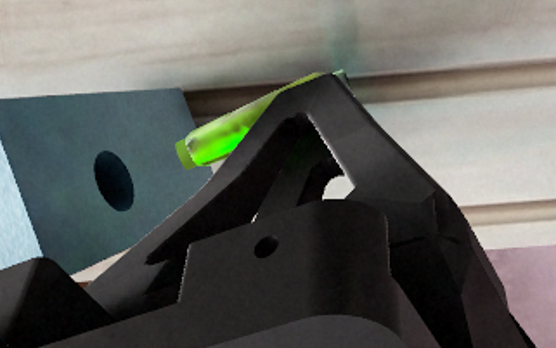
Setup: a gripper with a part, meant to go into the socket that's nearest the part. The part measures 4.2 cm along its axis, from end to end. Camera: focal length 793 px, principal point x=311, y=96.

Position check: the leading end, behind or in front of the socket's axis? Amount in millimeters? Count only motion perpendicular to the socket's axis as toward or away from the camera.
Behind, 6.3 mm
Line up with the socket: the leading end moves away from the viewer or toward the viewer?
Toward
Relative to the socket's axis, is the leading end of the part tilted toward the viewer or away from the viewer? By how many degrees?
Toward, 10 degrees
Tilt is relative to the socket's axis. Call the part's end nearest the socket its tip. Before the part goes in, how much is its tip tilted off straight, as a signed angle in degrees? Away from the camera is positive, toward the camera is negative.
-10°
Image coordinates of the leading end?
x=181, y=156
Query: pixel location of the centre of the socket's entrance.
x=114, y=181
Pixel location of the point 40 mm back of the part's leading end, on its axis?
x=340, y=88
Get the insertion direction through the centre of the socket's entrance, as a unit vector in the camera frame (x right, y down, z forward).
[-0.90, 0.37, 0.25]
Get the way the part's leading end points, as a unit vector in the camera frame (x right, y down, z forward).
[-0.92, 0.39, 0.09]
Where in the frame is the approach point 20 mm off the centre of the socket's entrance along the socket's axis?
x=189, y=150
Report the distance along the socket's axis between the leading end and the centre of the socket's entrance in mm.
14.8 mm
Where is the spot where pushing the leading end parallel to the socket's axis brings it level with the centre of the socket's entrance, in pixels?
x=128, y=178
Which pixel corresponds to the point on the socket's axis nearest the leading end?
x=169, y=158
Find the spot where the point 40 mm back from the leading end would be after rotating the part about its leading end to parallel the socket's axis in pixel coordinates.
x=337, y=92
